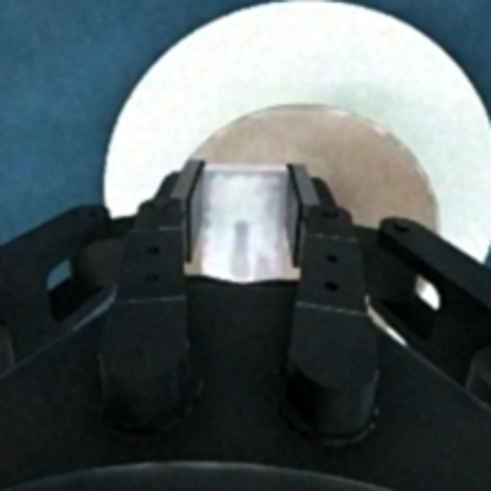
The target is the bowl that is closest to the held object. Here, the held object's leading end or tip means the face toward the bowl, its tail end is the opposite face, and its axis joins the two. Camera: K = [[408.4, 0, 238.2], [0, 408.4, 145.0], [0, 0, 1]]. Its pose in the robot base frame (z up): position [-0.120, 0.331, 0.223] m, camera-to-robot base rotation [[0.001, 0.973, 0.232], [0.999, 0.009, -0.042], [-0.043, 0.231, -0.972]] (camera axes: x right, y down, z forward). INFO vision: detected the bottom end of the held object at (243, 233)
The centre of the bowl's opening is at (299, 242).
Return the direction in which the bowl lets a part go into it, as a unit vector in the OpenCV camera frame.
[0.04, -0.23, 0.97]
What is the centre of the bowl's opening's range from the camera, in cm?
18.3 cm
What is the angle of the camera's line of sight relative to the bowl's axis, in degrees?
27
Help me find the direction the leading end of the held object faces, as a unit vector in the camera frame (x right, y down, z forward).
[0.03, -0.15, 0.99]
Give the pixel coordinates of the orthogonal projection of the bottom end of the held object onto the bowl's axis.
(302, 256)
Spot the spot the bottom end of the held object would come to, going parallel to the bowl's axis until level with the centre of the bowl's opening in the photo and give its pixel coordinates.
(243, 221)
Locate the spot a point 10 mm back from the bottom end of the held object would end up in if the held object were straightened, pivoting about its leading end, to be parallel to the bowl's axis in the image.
(242, 245)
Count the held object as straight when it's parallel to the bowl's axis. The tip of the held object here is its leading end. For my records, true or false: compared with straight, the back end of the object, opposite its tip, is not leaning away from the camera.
True
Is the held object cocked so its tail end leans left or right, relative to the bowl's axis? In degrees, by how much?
1 deg right
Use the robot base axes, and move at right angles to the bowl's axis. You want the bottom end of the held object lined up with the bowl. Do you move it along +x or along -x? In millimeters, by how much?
9 mm +x
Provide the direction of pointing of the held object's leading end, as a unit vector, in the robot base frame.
[0.08, -0.01, -1.00]
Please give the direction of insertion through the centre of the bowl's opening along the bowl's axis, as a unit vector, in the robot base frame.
[0.00, 0.00, -1.00]
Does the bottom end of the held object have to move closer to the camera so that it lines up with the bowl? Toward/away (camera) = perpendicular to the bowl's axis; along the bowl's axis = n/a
No
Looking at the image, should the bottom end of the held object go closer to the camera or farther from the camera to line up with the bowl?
Farther
